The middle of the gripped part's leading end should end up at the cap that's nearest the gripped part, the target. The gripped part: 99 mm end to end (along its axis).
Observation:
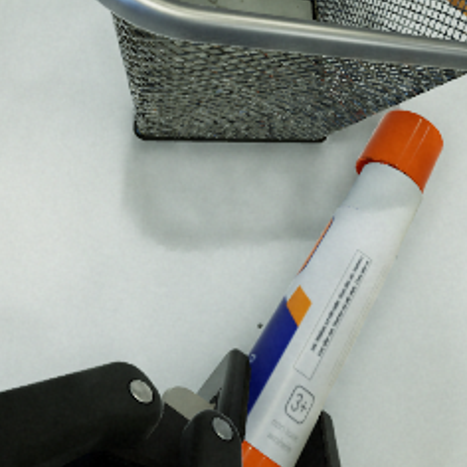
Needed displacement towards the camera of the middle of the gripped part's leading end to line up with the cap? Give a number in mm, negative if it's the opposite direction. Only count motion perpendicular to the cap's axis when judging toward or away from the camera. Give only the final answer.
-0.6
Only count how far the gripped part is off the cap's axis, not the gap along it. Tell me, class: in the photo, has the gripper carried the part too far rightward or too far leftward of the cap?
It has carried it too far rightward.
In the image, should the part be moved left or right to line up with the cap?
Left
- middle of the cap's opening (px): (387, 181)
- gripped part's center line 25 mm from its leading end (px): (359, 244)
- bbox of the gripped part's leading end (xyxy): [362, 162, 422, 206]
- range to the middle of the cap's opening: 18.8 cm
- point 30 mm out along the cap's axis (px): (349, 254)
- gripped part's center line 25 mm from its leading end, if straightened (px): (361, 245)
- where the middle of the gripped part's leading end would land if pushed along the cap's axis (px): (392, 183)
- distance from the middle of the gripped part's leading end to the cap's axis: 2.4 mm
